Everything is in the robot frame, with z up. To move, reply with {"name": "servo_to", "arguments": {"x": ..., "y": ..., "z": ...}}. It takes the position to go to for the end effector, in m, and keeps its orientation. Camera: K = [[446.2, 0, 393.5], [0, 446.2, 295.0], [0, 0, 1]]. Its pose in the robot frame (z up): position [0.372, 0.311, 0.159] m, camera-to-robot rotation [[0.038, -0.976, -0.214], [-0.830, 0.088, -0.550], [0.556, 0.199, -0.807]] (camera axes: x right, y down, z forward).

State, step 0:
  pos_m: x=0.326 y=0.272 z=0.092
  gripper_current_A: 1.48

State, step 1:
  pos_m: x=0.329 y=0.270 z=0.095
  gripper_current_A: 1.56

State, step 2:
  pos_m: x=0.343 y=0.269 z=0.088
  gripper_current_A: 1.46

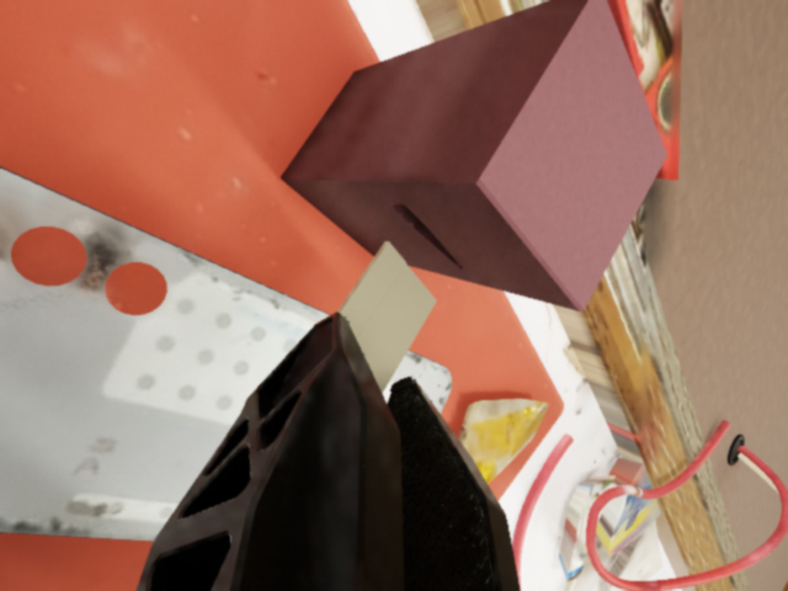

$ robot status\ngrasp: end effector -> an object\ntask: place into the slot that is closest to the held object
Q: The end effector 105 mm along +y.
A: {"name": "servo_to", "arguments": {"x": 0.343, "y": 0.374, "z": 0.088}}
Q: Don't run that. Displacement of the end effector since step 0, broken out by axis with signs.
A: x=0.017 y=-0.003 z=-0.004
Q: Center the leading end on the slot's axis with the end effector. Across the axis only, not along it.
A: {"name": "servo_to", "arguments": {"x": 0.344, "y": 0.270, "z": 0.089}}
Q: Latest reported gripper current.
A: 1.46 A
